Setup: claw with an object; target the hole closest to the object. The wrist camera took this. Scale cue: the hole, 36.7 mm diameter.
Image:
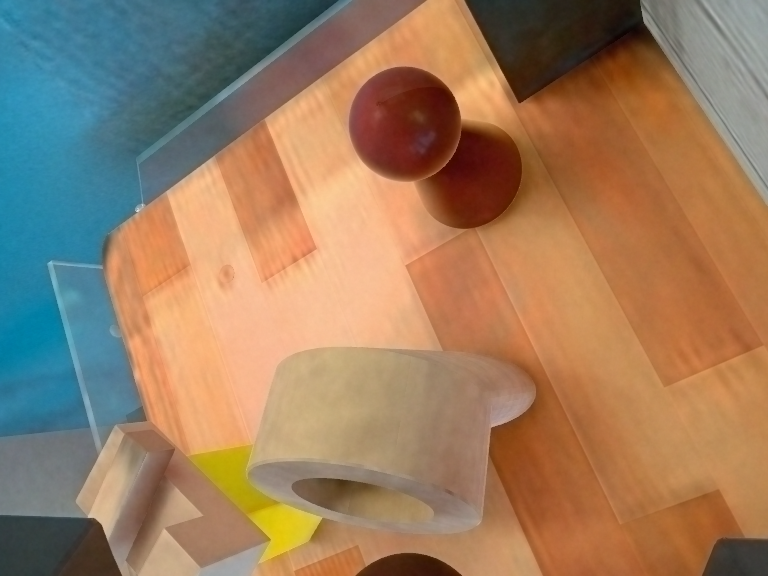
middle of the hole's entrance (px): [362, 501]
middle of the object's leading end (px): [415, 554]
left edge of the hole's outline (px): [291, 488]
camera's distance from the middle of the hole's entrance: 17.5 cm
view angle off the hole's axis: 77°
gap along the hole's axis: 11.0 mm
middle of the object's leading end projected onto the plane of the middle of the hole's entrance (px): [421, 507]
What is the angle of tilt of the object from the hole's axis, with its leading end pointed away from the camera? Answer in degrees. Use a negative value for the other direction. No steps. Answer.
1
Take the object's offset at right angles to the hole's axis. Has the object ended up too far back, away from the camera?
No
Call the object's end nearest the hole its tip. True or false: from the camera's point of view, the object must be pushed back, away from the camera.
True
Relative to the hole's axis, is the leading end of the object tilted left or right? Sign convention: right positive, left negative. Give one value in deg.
-5
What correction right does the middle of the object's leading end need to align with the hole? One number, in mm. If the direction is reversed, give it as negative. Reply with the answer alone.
-14.9
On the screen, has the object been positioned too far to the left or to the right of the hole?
It has been positioned too far to the right.
